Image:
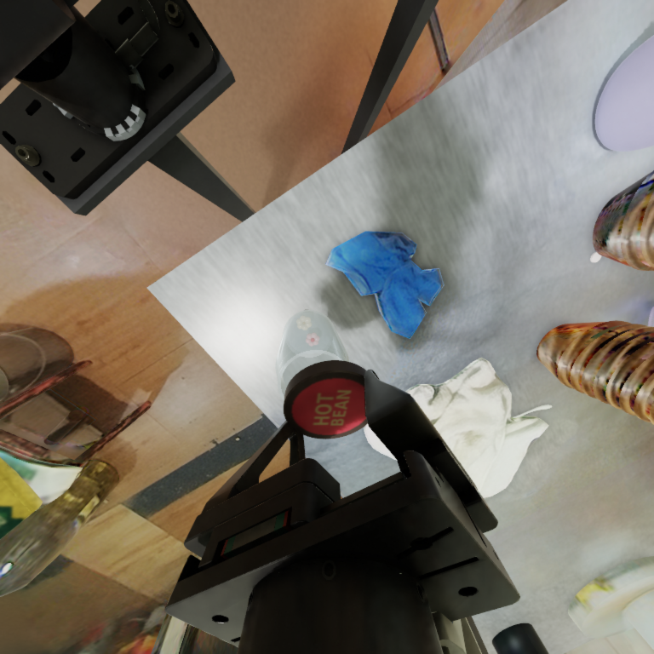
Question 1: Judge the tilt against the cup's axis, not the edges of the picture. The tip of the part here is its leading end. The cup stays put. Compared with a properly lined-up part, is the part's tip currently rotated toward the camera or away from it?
The tip is rotated 10° toward the camera.
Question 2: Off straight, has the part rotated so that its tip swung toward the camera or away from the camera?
Toward the camera
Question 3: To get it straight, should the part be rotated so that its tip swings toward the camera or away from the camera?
Away from the camera
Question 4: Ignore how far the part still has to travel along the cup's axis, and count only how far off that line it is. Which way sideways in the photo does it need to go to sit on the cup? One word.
left
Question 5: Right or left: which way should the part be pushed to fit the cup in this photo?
It should be pushed to the left.
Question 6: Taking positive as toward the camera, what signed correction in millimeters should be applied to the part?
+7 mm
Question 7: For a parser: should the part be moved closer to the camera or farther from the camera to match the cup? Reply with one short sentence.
It should be moved closer to the camera.
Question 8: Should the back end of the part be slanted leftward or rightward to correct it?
It should be slanted rightward.
